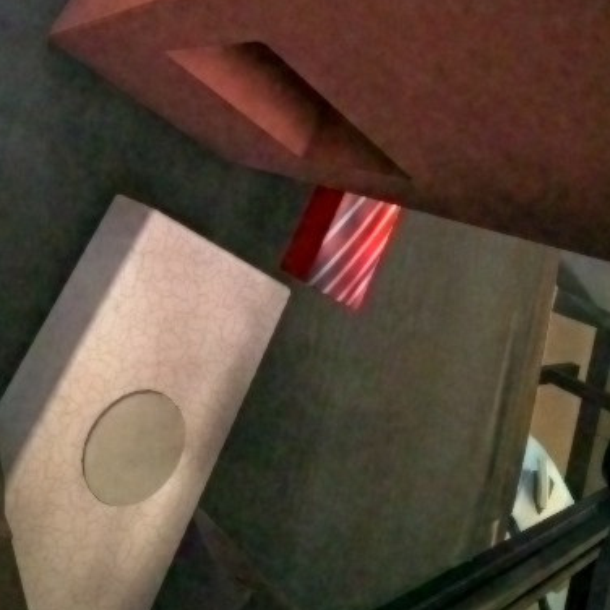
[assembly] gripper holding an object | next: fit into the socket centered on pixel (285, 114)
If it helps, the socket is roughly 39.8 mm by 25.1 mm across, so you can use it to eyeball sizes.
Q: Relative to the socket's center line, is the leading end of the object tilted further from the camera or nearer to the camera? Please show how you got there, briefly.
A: If it were straight, the object would be seen about 91° from end-on
It's seen about 88° from end-on
Its rear end leans 91 - 88 = 3° nearer to the camera, so its leading end points further from the camera
Final answer: further
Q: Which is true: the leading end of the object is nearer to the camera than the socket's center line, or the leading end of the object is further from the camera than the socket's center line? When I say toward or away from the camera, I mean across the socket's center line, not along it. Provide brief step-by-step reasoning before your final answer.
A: Leading end at (201,239), socket at (285,114)
Gap along the axis ≈ 25.2 mm
Pushed straight in, it lands at (253,135)
Its miss has a component of 32.6 px further from the camera
Scale that way ≈ 1.41 px/mm
Offset = 32.6 / 1.41 = 23.1 mm
Final answer: further
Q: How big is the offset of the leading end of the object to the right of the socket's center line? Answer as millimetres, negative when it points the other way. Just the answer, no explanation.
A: -3.6
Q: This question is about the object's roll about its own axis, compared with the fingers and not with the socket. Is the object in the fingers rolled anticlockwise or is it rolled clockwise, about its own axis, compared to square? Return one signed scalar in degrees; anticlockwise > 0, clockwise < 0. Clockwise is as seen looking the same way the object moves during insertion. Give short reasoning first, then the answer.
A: Across its leading end, its midline runs from (132,198) to (261,274)
Square in the fingers, that would run from (136,200) to (256,271)
So it's rolled about 6° anticlockwise
Final answer: 6
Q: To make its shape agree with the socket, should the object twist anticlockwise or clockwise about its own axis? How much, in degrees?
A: clockwise, 8°
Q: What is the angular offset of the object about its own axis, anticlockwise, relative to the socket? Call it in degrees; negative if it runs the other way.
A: 8
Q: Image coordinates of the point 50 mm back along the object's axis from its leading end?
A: (79,480)
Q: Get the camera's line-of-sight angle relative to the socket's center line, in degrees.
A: 72°
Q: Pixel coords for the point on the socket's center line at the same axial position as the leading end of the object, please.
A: (218,250)
